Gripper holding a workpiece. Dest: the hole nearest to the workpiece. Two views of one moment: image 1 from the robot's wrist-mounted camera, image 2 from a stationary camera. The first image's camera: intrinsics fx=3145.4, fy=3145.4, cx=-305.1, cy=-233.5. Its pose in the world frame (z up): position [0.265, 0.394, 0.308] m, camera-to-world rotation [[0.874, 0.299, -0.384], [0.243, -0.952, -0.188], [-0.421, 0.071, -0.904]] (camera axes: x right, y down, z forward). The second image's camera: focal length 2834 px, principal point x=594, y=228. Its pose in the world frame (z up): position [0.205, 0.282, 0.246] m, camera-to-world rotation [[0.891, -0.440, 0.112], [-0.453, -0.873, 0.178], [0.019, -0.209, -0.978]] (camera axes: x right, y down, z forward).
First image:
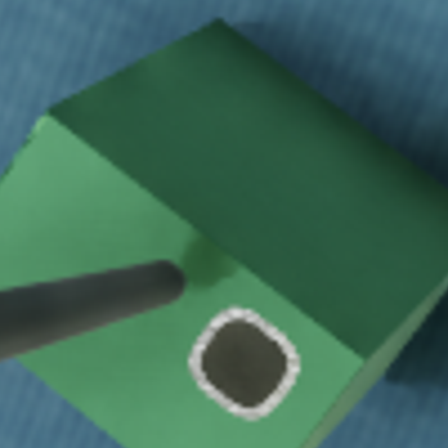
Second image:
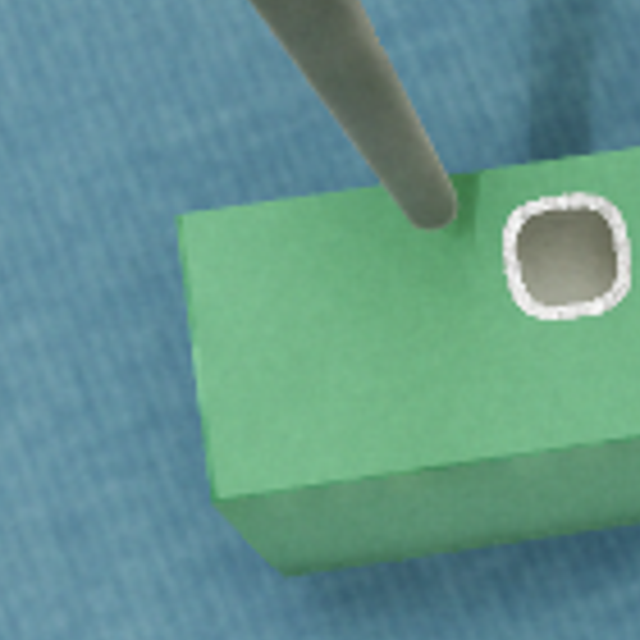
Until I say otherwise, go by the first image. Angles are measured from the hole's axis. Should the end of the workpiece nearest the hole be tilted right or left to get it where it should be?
left
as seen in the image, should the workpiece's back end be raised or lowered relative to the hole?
it should be lowered.
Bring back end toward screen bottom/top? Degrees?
Toward screen bottom, 7°
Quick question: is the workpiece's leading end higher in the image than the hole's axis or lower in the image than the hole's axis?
higher
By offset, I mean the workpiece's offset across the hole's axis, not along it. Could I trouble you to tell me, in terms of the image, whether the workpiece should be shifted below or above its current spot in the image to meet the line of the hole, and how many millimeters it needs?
Below, 7 mm
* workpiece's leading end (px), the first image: x=168, y=281
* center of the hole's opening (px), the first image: x=243, y=363
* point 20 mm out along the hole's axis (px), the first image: x=171, y=430
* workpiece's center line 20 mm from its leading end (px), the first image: x=75, y=305
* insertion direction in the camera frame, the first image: [0.42, -0.07, 0.90]
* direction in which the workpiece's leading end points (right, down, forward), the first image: [0.47, 0.06, 0.88]
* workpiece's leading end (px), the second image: x=432, y=207
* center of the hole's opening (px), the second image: x=567, y=256
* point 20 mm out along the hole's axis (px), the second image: x=570, y=185
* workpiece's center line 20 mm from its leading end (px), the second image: x=374, y=110
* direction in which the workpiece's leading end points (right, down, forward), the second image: [0.11, 0.26, 0.96]
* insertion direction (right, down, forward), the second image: [-0.02, 0.21, 0.98]
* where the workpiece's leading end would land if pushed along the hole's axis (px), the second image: x=435, y=224
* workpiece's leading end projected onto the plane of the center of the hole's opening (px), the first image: x=185, y=267
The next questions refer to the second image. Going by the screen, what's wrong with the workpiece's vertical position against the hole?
It's high
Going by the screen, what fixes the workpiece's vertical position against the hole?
Bring it lower
